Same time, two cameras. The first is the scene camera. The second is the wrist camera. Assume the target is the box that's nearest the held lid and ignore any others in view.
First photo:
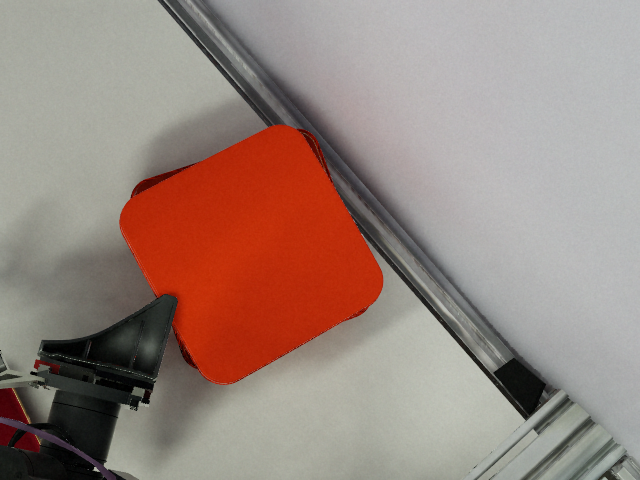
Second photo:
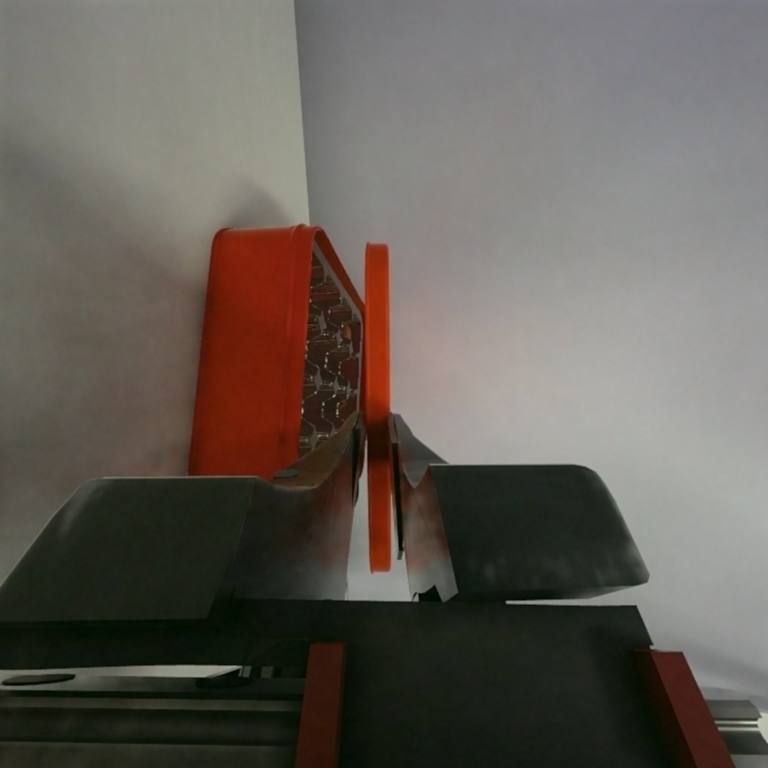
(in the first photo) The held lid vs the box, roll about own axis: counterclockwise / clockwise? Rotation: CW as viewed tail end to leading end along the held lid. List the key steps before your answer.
Across its leading end, its midline runs from (201, 162) to (304, 343)
Matched to the box, that would run from (217, 155) to (288, 351)
So it's rolled about 10° counterclockwise
Answer: Counterclockwise
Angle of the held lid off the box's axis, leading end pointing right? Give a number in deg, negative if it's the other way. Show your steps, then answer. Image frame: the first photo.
Leading end at (252, 252)
10 mm back along its center line: (253, 250)
If it were straight, that would be at (252, 251)
The difference has a component of 1.1 px right
At about 1.13 px/mm, that's 1.1 / 1.13 = 1.0 mm
Its tail end leans asin(1.0 / 10) = 6° that way, so its leading end points left
Answer: -6
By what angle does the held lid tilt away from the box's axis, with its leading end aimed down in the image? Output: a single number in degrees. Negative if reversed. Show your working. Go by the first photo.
Leading end at (252, 252)
10 mm back along its center line: (253, 250)
If it were straight, that would be at (252, 251)
The difference has a component of 1.0 px up in the image
At about 1.12 px/mm, that's 1.0 / 1.12 = 0.9 mm
Its tail end leans asin(0.9 / 10) = 5° that way, so its leading end points down in the image
Answer: 5
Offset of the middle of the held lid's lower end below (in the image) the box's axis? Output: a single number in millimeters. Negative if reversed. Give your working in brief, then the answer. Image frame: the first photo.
Leading end at (252, 252), box at (251, 246)
Gap along the axis ≈ 23.7 mm
Pushed straight on, it lands at (252, 254)
Its miss has a component of 8.2 px down in the image
Scale that way ≈ 1.08 px/mm
Offset = 8.2 / 1.08 = 7.6 mm
Answer: 7.6
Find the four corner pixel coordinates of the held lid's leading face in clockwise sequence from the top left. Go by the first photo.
(107, 210), (290, 116), (393, 292), (212, 397)
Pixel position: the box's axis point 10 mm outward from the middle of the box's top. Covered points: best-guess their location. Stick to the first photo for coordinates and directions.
(251, 245)
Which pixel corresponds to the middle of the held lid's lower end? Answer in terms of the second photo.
(374, 397)
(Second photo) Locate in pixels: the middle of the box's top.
(347, 387)
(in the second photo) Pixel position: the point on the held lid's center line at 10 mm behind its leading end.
(386, 396)
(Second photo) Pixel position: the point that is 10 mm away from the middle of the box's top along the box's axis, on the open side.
(359, 387)
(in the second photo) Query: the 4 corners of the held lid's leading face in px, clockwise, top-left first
(363, 220), (377, 304), (378, 465), (368, 601)
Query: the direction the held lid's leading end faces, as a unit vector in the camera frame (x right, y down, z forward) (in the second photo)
[-1.00, 0.01, 0.01]
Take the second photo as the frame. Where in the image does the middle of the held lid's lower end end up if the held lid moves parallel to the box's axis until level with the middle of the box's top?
(346, 395)
